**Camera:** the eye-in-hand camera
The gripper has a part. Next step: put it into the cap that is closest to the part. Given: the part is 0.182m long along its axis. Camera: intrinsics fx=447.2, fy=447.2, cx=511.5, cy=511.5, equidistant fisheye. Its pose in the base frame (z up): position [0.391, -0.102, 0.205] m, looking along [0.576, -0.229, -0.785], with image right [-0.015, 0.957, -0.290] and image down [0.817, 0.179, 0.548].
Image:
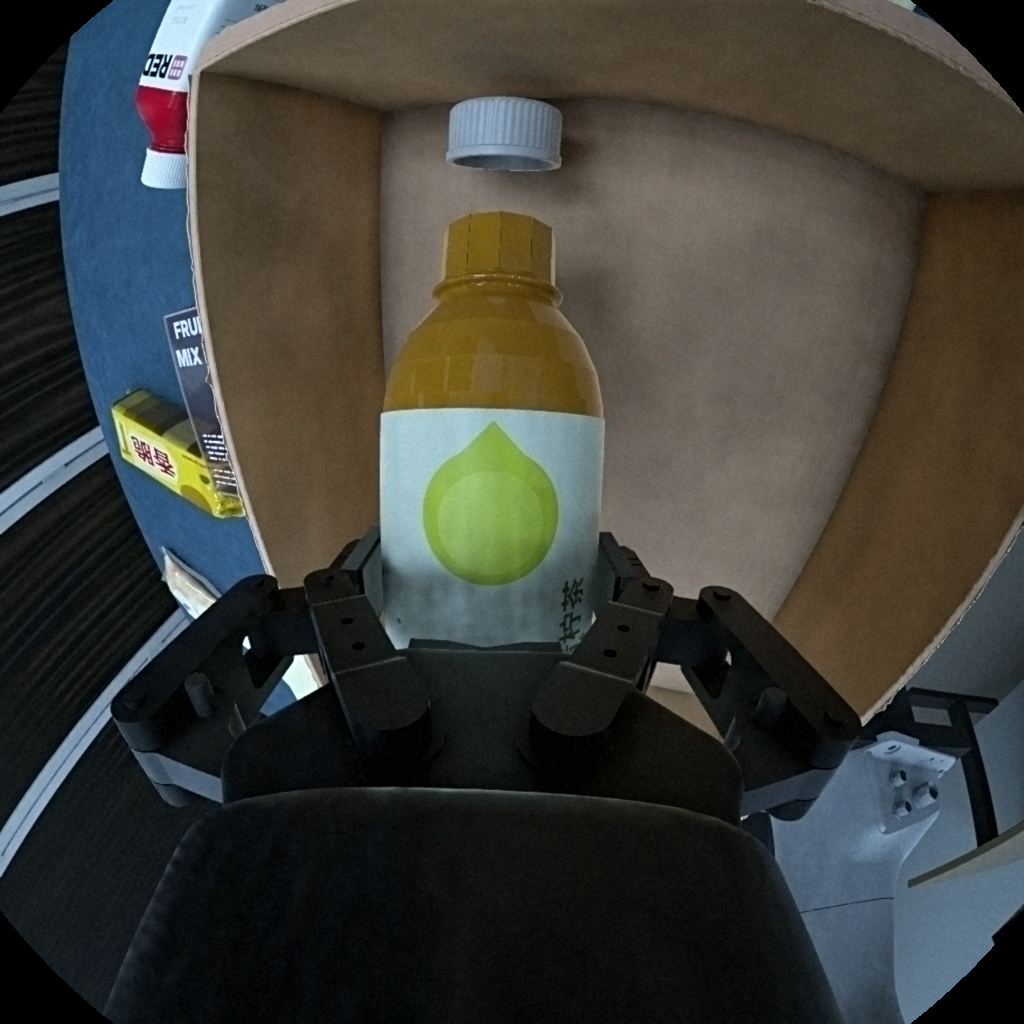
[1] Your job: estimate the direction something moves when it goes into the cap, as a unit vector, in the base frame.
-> [-1.00, 0.04, 0.00]
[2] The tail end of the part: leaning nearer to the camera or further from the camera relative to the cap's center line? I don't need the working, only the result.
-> nearer
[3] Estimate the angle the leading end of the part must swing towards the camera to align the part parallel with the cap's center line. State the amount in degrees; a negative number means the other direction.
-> 27
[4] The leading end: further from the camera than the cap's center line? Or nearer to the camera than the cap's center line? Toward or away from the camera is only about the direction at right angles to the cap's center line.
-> nearer
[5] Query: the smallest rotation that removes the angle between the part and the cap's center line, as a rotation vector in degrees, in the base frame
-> [1, 25, -9]
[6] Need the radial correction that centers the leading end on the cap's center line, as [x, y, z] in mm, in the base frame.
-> [-0.3, -7.8, -23.1]
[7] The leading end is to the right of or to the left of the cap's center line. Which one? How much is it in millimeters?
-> right, 0.1 mm
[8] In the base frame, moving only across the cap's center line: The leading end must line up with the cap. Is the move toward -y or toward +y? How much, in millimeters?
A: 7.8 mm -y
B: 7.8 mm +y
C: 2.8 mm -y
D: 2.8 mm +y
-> A
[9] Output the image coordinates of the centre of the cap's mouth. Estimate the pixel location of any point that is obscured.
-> (503, 163)
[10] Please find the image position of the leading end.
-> (499, 236)
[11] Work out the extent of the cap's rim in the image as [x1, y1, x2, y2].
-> [452, 155, 554, 170]
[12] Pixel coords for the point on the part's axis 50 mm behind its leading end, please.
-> (494, 385)
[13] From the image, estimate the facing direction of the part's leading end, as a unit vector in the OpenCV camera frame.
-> [0.03, -0.99, -0.15]
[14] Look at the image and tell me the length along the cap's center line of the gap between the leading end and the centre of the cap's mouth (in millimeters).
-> 29.0 mm
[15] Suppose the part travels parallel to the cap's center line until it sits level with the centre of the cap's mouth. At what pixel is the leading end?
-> (504, 152)
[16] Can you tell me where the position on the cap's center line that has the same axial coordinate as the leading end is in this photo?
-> (499, 236)
